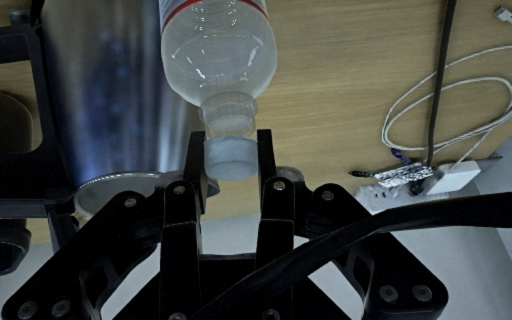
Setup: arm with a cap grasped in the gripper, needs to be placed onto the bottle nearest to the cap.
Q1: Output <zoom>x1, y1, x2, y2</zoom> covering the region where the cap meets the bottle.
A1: <zoom>170, 90, 270, 190</zoom>
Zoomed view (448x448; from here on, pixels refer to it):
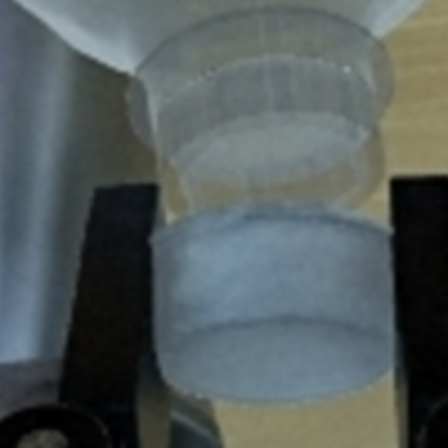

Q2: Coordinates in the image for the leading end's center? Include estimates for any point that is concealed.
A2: x=273, y=259

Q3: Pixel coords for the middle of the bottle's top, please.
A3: x=275, y=180

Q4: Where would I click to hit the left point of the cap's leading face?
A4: x=138, y=265

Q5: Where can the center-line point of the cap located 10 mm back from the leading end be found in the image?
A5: x=276, y=346

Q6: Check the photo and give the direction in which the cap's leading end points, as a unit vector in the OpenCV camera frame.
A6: [-0.05, -0.92, 0.38]

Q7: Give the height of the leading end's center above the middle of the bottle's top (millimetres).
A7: 11

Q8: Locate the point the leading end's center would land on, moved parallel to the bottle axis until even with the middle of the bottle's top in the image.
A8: x=260, y=170

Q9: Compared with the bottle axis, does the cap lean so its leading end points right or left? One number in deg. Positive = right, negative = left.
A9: 6

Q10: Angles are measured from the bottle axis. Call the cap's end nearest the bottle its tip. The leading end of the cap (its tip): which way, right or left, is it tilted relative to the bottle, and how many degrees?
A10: Right, 6°

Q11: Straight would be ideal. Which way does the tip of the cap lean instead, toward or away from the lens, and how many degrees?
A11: Toward the lens, 6°

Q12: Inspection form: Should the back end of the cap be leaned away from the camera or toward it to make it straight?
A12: The back end should be leaned 6° toward the camera.
